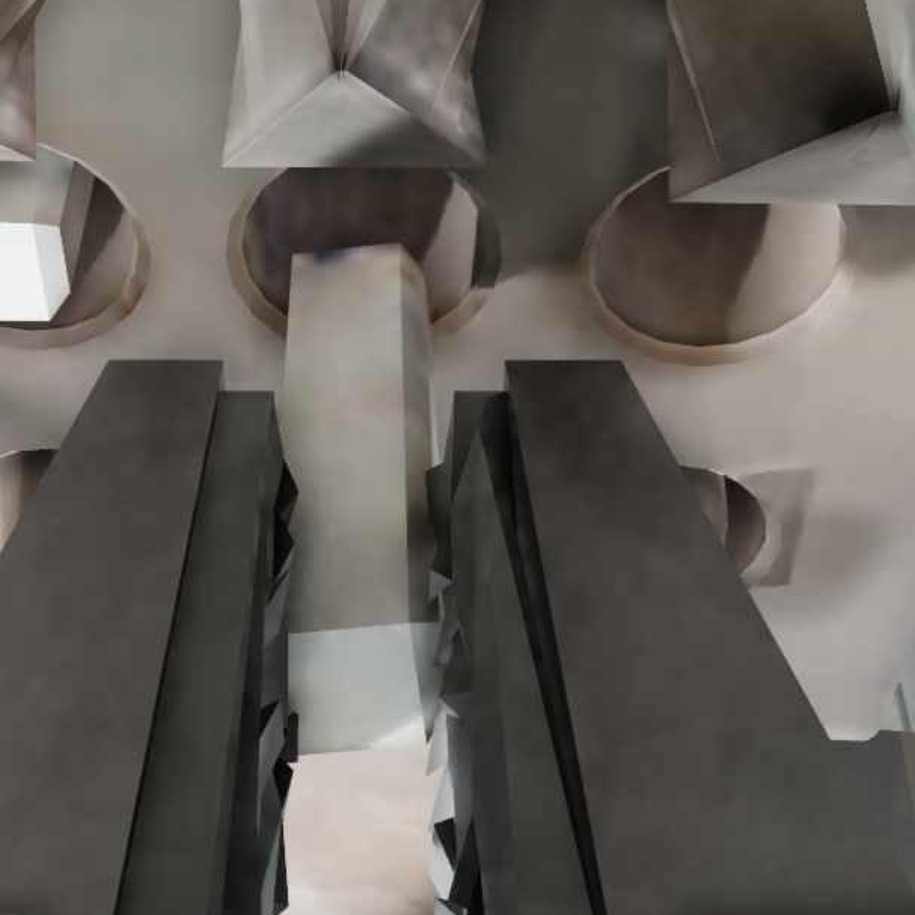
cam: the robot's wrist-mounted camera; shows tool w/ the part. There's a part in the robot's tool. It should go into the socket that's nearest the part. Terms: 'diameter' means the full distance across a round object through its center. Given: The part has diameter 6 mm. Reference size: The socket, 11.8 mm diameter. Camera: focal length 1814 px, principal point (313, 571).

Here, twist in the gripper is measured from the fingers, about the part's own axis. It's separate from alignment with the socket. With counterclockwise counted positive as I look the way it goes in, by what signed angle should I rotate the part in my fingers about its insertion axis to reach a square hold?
-7°
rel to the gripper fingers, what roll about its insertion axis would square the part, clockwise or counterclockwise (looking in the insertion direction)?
clockwise
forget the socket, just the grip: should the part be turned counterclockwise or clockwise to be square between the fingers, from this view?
clockwise
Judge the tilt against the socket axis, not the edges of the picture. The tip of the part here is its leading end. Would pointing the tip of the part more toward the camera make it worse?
No
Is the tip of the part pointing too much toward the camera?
No
